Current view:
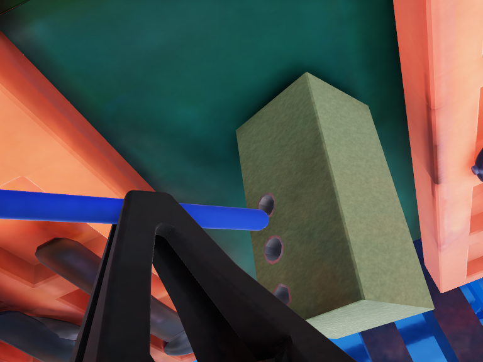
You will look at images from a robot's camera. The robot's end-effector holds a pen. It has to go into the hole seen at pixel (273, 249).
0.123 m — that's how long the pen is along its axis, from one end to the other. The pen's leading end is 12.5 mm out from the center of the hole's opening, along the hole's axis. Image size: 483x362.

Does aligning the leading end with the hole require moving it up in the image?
No
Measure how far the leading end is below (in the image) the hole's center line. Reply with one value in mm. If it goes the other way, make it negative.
-10.0
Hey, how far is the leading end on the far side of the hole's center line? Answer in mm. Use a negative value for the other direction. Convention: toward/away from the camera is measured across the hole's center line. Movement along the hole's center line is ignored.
-5.6
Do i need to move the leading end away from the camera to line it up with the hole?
Yes
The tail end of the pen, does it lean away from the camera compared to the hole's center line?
Yes
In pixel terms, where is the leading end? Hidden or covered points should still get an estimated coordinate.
[264, 220]
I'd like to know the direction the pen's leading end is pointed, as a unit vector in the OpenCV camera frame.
[0.82, 0.10, 0.56]
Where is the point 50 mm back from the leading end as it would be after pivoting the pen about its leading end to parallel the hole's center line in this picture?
[143, 189]
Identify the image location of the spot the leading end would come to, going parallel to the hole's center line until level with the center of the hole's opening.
[288, 226]
